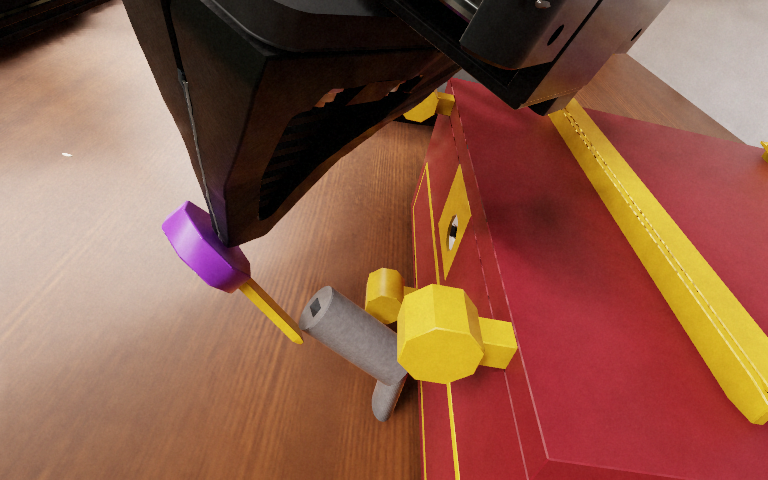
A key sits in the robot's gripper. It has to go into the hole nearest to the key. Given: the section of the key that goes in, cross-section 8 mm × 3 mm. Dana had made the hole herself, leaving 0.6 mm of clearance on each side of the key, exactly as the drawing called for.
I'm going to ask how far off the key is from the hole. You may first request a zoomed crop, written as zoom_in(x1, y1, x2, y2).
zoom_in(180, 250, 350, 420)
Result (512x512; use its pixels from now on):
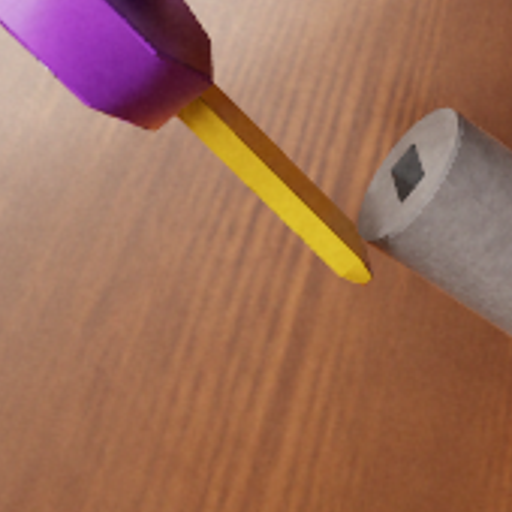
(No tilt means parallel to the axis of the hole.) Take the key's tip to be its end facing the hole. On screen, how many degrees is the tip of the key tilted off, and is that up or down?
11°, down
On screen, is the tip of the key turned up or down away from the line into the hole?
down
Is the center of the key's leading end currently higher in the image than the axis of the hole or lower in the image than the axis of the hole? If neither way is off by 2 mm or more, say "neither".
Lower
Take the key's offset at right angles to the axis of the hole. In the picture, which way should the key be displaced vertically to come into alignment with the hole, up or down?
Up
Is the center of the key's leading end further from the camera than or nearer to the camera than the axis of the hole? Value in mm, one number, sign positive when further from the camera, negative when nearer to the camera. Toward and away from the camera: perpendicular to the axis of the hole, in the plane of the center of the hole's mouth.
-6.7
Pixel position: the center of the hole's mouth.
(407, 172)
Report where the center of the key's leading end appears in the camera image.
(365, 267)
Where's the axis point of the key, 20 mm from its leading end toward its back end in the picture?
(236, 139)
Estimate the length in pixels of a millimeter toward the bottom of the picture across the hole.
9.2
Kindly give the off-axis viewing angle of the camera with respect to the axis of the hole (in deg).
69°
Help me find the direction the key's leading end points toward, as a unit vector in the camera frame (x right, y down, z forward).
[0.57, 0.72, 0.40]
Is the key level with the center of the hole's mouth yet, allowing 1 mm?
Yes
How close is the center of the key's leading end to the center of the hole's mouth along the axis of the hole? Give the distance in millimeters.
0.5 mm
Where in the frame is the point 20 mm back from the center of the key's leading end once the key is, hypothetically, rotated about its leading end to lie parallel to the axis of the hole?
(207, 166)
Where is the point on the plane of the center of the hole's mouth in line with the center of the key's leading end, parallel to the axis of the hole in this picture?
(369, 270)
